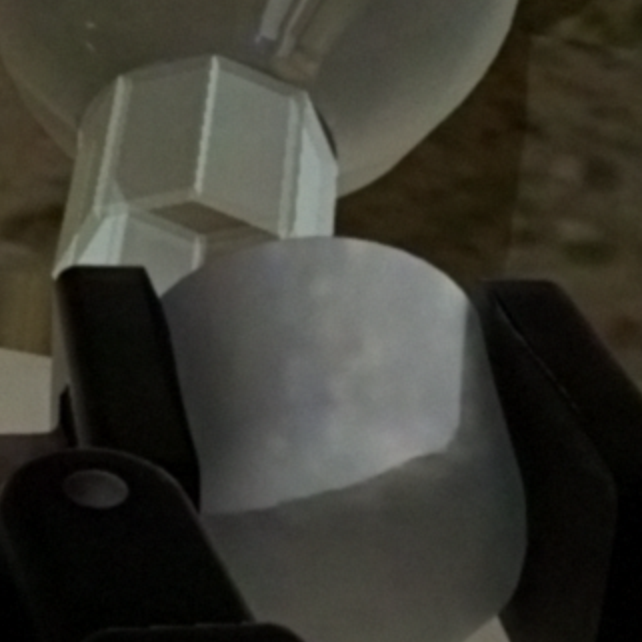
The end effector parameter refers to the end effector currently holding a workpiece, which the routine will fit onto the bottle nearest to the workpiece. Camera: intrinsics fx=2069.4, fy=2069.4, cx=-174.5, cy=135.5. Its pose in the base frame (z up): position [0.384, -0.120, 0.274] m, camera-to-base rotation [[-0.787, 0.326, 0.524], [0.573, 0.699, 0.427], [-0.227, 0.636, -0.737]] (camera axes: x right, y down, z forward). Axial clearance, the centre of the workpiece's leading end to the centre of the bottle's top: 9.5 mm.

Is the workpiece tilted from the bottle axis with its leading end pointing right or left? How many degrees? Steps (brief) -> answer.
Leading end at (303,366)
20 mm back along its center line: (340,559)
If it were straight, that would be at (288,562)
The difference has a component of 51.4 px right
At about 14.07 px/mm, that's 51.4 / 14.07 = 3.7 mm
Its tail end leans asin(3.7 / 20) = 11° that way, so its leading end points left
Final answer: 11° left
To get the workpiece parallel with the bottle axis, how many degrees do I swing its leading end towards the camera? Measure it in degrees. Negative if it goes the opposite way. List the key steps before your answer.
If it were straight, the workpiece would be seen about 46° from end-on
It's seen about 45° from end-on
Its tail end leans 46 - 45 = 1° towards the camera, so its leading end points away from the camera
Final answer: 1
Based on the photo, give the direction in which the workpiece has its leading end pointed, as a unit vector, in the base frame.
[0.17, -0.07, -0.98]
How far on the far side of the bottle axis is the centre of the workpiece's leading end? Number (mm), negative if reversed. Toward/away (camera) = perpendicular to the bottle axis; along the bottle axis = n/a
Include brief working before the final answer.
Leading end at (303,366), bottle at (187,289)
Gap along the axis ≈ 9.5 mm
Pushed straight on, it lands at (310,285)
Its miss has a component of 18.7 px towards the camera
Scale that way ≈ 8.49 px/mm
Offset = 18.7 / 8.49 = 2.2 mm
Final answer: -2.2
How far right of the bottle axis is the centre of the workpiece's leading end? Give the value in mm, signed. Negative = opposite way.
10.1
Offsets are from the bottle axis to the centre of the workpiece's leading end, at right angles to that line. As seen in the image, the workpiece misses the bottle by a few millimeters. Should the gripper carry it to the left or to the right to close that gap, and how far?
To the left, 10.1 mm
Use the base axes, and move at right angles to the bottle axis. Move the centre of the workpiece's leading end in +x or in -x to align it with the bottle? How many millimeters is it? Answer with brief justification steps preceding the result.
Move right ≈ -10.1 mm, along [-0.84, 0.55, 0.00]
Move away from the camera ≈ 2.2 mm, along [0.55, 0.84, 0.00]
x: -10.1 × -0.84 + 2.2 × 0.55 = 9.7 mm
Final answer: 9.7 mm +x
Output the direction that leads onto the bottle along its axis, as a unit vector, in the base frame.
[0.00, 0.00, -1.00]
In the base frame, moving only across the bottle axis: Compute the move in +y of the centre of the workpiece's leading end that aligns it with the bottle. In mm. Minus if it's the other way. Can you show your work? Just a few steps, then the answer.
Move right ≈ -10.1 mm, along [-0.84, 0.55, 0.00]
Move away from the camera ≈ 2.2 mm, along [0.55, 0.84, 0.00]
y: -10.1 × 0.55 + 2.2 × 0.84 = -3.7 mm
Final answer: -3.7
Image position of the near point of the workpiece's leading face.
(321,231)
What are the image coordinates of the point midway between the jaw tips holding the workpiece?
(296,372)
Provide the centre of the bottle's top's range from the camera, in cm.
18.1 cm
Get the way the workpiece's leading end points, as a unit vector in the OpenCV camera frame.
[0.05, -0.62, 0.78]
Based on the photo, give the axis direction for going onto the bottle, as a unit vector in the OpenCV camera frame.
[0.23, -0.64, 0.74]
